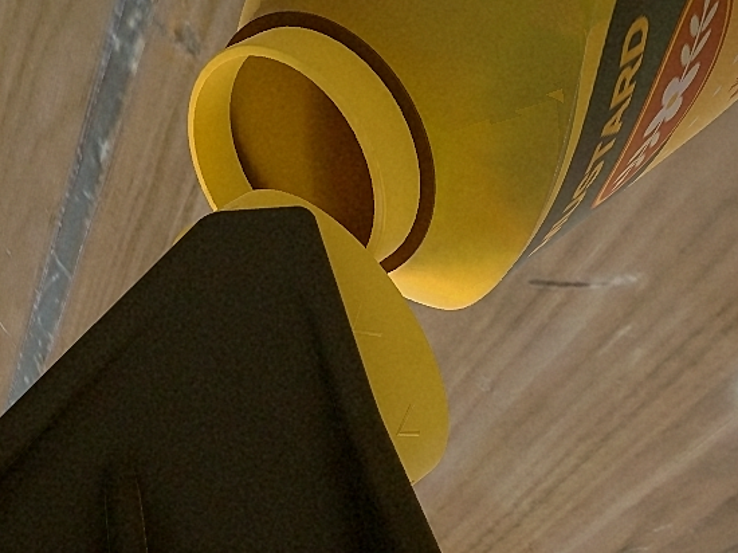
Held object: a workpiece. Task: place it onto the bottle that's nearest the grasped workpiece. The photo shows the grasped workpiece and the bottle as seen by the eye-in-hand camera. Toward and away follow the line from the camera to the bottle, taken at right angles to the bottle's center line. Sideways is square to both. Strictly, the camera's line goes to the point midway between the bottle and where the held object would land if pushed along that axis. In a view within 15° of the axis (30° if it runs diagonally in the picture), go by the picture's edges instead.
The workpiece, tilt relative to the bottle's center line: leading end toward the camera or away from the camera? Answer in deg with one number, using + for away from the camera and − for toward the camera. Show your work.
If it were straight, the workpiece would be seen about 52° from end-on
It's seen about 63° from end-on
Its tail end leans 63 - 52 = 11° away from the camera, so its leading end points toward the camera
Answer: -11
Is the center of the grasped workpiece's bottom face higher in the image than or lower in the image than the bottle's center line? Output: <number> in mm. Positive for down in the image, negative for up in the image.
21.2
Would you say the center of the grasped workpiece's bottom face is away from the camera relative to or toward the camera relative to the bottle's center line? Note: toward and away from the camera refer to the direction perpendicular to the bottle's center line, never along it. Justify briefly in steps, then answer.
Leading end at (326, 334), bottle at (277, 170)
Gap along the axis ≈ 11.8 mm
Pushed straight on, it lands at (384, 292)
Its miss has a component of 22.6 px toward the camera
Scale that way ≈ 4.92 px/mm
Offset = 22.6 / 4.92 = 4.6 mm
Answer: Toward
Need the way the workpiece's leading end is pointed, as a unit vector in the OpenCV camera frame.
[0.77, -0.43, 0.46]
